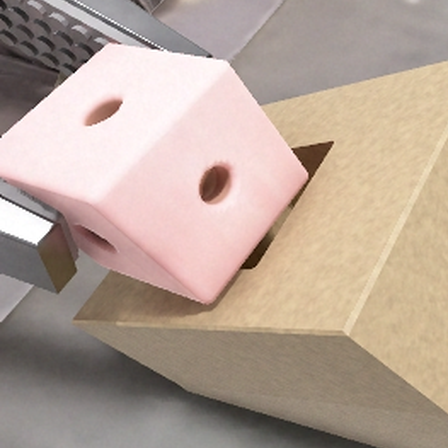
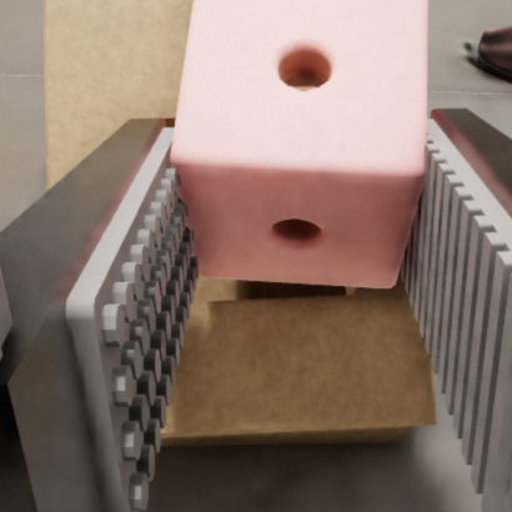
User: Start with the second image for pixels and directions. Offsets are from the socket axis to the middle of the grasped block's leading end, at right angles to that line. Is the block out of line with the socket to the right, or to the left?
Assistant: right
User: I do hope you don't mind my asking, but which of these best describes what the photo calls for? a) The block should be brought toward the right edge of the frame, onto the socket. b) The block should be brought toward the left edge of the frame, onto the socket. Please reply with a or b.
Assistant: b
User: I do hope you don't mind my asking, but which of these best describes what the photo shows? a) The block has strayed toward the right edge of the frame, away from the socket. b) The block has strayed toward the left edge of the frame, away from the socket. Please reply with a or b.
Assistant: a
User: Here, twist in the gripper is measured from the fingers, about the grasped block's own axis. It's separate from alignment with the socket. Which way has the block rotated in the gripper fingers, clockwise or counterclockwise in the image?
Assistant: Clockwise
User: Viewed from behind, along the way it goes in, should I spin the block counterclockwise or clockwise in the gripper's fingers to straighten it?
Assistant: counterclockwise
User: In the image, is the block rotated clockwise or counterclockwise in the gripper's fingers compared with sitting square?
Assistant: clockwise
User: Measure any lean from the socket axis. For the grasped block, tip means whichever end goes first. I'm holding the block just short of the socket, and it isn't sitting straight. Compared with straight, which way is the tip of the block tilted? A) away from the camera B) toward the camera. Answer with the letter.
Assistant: B
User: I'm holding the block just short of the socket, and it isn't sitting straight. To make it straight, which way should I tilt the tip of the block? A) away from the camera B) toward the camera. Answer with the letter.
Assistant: A
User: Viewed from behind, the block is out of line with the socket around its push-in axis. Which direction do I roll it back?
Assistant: Counterclockwise
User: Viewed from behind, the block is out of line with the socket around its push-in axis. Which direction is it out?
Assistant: Clockwise
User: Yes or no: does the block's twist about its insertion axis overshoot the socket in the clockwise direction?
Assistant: Yes
